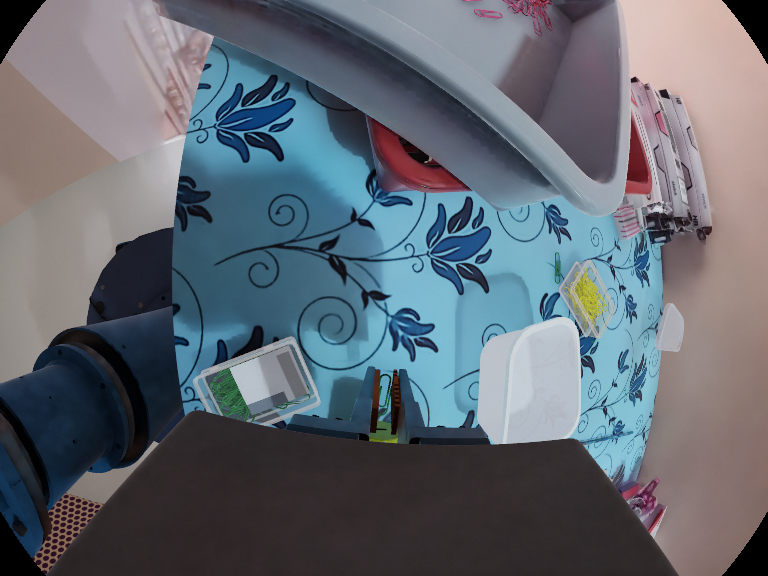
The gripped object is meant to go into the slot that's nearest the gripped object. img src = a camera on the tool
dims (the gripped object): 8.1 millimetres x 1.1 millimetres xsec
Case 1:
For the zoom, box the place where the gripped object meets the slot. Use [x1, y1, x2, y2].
[310, 360, 410, 460]
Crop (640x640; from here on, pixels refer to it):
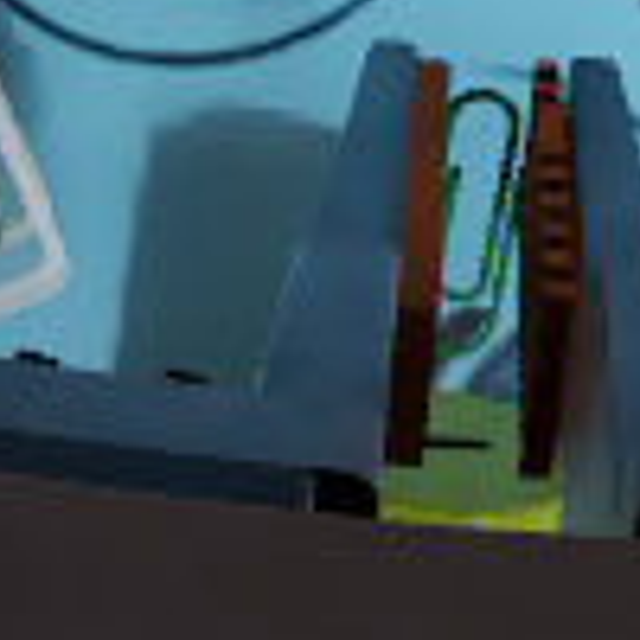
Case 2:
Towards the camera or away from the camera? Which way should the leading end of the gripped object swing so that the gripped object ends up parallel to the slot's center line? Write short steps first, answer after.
If it were straight, the gripped object would be seen about 70° from end-on
It's seen about 51° from end-on
Its back end leans 70 - 51 = 19° towards the camera, so its leading end points away from the camera
Answer: Towards
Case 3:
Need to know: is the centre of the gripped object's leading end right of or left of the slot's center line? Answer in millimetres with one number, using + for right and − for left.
-0.8
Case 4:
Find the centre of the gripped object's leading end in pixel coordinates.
(444, 356)
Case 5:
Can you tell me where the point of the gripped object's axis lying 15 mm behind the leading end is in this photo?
(470, 226)
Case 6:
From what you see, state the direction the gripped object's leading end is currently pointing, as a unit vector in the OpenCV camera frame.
[-0.16, 0.95, 0.26]
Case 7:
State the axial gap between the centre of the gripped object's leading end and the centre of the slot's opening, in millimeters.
10.1
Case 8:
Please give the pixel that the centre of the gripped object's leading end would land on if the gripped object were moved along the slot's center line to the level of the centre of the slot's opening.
(426, 454)
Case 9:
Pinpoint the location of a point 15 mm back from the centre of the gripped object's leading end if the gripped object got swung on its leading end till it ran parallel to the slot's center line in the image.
(471, 203)
